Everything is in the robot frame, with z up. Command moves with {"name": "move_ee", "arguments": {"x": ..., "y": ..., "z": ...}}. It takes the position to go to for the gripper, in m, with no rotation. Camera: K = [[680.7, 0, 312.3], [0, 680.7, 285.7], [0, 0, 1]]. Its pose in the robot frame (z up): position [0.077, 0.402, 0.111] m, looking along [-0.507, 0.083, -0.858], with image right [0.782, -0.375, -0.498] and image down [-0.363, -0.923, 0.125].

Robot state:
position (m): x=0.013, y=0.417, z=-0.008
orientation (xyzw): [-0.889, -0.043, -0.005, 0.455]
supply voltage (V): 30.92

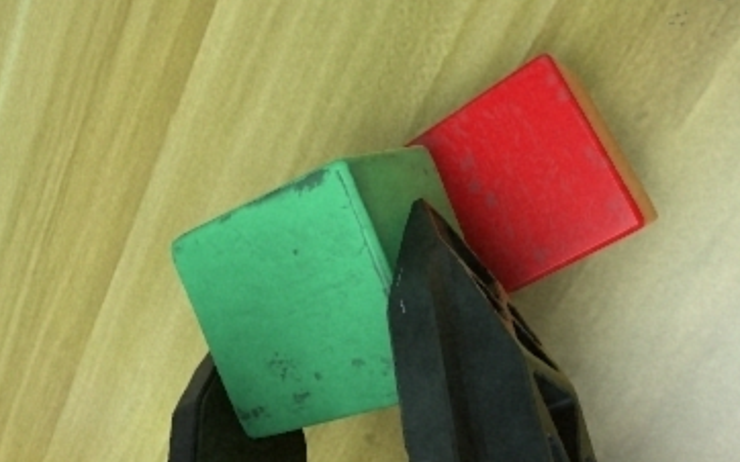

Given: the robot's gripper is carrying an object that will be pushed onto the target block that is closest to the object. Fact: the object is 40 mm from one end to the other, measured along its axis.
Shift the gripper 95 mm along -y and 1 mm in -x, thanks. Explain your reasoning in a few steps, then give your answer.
Now at x=0.013, y=0.417, z=-0.008
Move by x=-0.001, y=-0.095, z=0.000
x: 0.013 - 0.001 = 0.012
y: 0.417 - 0.095 = 0.322
z: -0.008 + 0.000 = -0.008
So: {"name": "move_ee", "arguments": {"x": 0.012, "y": 0.322, "z": -0.008}}
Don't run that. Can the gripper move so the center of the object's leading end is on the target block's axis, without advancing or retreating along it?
{"name": "move_ee", "arguments": {"x": 0.042, "y": 0.421, "z": -0.008}}
